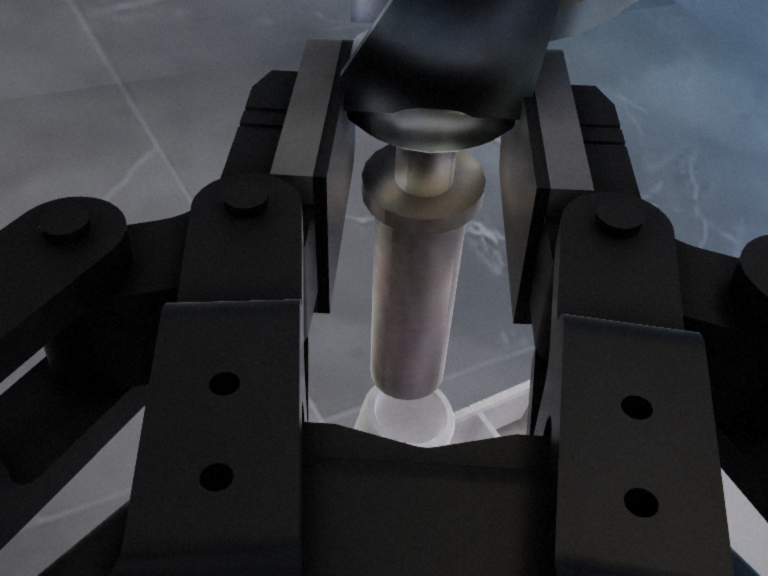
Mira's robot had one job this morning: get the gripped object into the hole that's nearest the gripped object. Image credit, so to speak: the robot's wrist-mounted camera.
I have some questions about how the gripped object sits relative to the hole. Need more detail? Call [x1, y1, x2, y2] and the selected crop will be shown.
[270, 240, 570, 540]
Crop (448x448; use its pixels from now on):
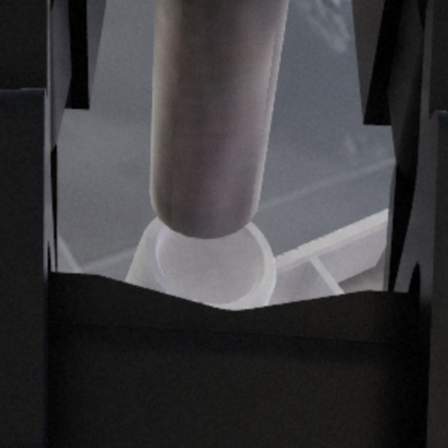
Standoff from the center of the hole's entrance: 1.29 cm

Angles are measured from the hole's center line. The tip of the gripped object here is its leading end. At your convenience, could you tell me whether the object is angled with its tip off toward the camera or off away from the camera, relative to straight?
Away

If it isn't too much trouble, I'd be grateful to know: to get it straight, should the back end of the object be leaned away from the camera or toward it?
Away

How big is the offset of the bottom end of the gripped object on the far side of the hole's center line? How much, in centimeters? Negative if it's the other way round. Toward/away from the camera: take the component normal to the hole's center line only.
-0.23

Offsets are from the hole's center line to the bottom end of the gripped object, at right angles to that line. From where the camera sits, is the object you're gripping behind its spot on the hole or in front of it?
In front
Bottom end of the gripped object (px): (203, 204)
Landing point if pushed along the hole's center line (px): (182, 258)
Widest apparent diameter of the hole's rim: 107 px
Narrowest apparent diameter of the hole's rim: 85 px
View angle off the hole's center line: 37.8°

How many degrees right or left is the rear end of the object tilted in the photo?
8.2° left.

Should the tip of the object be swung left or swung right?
It should be swung left.
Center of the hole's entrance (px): (210, 255)
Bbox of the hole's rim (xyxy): [157, 212, 262, 301]
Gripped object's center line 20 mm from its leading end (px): (215, 109)
